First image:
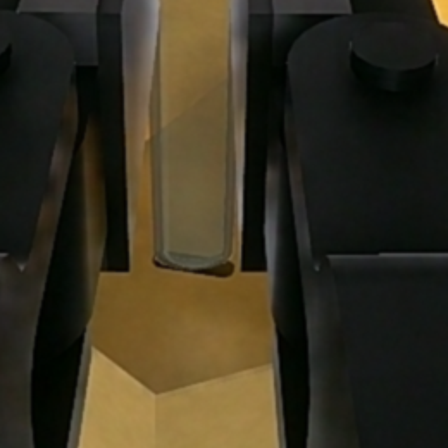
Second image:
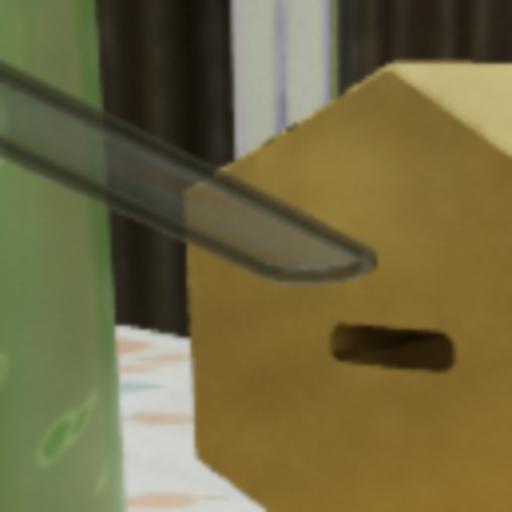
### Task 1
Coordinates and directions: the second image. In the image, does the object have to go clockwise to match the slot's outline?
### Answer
Yes.
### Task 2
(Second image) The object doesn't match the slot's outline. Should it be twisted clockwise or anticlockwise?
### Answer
clockwise
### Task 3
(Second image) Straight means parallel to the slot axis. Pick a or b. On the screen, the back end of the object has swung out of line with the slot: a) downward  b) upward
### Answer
b
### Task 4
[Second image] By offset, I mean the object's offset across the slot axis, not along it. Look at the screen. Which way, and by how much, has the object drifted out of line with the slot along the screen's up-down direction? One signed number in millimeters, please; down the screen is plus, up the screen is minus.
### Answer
-6.9 mm
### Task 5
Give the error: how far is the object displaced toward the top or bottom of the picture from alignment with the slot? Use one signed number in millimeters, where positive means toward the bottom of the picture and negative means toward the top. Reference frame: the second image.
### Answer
-6.9 mm
